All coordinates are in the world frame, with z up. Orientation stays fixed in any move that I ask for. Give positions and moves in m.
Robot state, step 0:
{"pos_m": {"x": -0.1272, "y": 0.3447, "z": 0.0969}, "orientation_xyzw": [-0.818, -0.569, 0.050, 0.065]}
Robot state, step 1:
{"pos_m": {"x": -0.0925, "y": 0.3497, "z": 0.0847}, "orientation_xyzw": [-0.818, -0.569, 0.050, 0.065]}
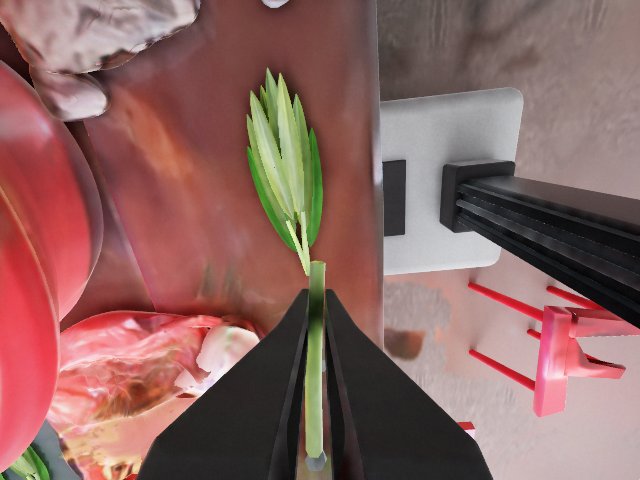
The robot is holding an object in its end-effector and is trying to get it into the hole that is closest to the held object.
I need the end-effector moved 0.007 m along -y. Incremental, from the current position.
{"x": 0.0000, "y": -0.0070, "z": 0.0000}
